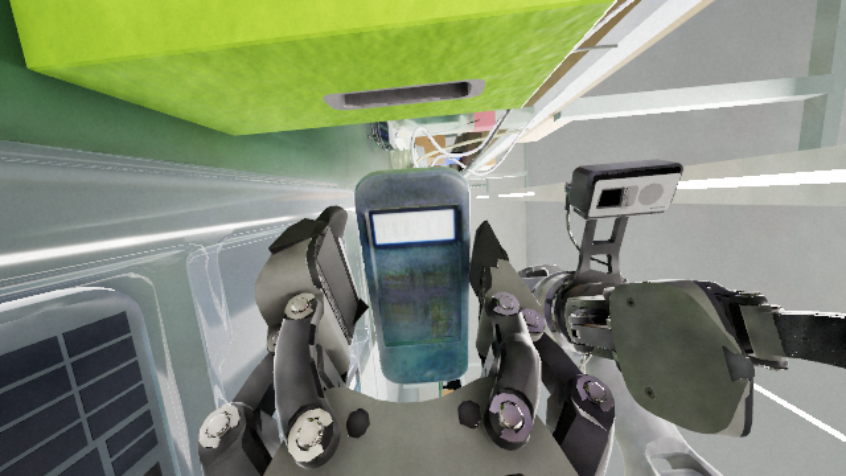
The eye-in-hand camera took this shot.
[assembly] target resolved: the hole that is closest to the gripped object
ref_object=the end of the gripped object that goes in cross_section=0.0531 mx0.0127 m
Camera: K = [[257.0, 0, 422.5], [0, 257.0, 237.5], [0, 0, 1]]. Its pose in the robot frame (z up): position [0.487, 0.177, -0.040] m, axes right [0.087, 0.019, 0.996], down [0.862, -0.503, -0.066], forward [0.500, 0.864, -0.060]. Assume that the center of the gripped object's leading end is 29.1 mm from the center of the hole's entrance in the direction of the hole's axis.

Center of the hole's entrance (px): [404, 96]
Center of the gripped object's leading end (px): [409, 168]
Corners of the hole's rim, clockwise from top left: [332, 95], [473, 80], [469, 96], [345, 109]
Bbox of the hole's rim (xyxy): [332, 80, 473, 109]
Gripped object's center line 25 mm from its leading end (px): [414, 222]
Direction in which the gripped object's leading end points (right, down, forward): [-0.06, -0.93, -0.37]
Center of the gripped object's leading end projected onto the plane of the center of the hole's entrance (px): [404, 99]
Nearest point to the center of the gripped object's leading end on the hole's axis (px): [409, 167]
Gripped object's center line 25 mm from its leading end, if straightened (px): [414, 224]
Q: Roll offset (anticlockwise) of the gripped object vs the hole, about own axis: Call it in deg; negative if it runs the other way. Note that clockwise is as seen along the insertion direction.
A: -4
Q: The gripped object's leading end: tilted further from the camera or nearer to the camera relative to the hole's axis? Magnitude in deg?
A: Nearer, 14 deg
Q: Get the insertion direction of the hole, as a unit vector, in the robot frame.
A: [-0.93, 0.38, 0.00]
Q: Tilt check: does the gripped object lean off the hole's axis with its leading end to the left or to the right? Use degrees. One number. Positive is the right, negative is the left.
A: 0
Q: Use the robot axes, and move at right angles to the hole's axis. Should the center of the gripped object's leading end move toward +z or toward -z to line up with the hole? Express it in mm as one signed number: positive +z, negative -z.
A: 0
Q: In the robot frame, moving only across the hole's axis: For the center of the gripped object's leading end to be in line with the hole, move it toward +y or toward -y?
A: -y
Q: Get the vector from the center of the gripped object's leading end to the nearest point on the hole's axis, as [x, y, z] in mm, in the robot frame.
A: [-1.2, -2.9, 0.2]
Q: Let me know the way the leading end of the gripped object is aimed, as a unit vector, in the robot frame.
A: [-0.99, 0.14, 0.02]
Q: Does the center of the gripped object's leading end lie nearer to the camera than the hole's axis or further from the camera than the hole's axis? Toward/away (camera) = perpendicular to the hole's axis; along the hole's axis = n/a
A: Further
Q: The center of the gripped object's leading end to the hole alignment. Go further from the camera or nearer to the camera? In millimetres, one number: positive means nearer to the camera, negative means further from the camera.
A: 3
